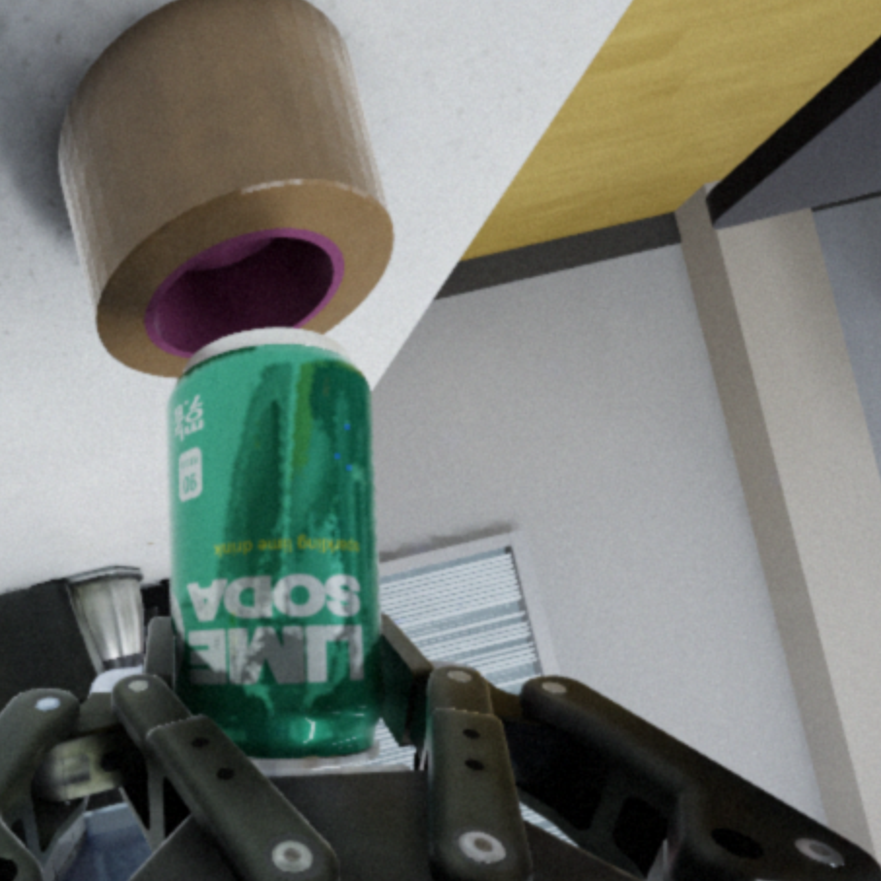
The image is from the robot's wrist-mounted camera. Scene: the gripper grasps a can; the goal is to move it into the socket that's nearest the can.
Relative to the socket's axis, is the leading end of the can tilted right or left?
right
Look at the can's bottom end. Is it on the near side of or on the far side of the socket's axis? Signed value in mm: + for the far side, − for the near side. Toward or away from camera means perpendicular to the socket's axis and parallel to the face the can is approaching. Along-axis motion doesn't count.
-21.8
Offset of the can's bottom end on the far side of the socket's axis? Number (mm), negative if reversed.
-21.8
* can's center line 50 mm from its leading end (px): (271,549)
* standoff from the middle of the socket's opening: 32.8 mm
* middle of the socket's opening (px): (243,304)
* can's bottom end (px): (265,373)
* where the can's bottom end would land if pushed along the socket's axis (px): (238,261)
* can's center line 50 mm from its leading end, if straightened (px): (307,545)
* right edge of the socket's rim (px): (333,272)
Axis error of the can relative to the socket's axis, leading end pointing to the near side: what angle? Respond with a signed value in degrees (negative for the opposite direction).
-3.8
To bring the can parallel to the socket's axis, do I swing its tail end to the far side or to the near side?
far side
